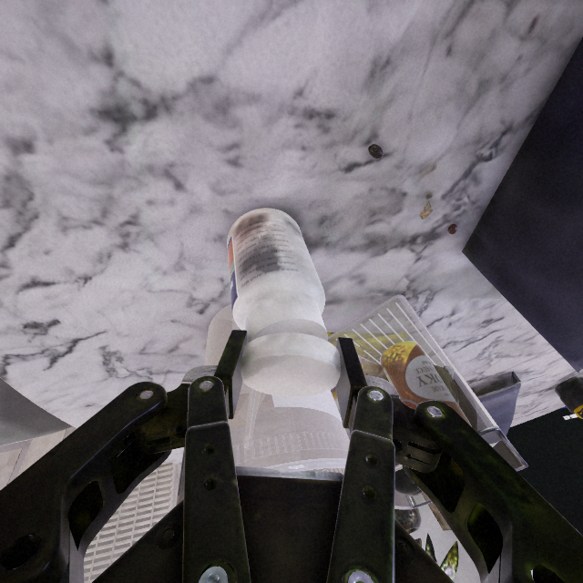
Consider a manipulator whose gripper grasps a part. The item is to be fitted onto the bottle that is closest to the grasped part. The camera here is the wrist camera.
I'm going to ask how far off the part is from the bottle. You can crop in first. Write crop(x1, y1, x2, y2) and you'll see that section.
crop(190, 230, 370, 410)
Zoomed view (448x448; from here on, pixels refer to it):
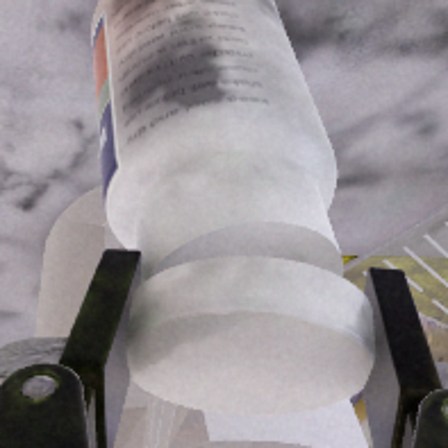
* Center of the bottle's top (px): (244, 289)
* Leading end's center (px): (250, 318)
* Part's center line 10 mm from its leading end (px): (248, 368)
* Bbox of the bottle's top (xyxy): [140, 222, 342, 346]
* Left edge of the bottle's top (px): (142, 312)
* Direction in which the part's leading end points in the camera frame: [0.03, -0.77, 0.63]
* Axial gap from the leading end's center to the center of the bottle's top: 7.2 mm
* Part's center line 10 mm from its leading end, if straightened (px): (260, 364)
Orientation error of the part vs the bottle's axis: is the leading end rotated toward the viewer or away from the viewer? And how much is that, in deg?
5 degrees toward
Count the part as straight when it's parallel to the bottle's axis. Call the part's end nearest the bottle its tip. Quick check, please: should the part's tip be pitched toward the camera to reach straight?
No
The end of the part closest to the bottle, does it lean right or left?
It leans right.
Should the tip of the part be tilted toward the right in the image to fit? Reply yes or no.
no
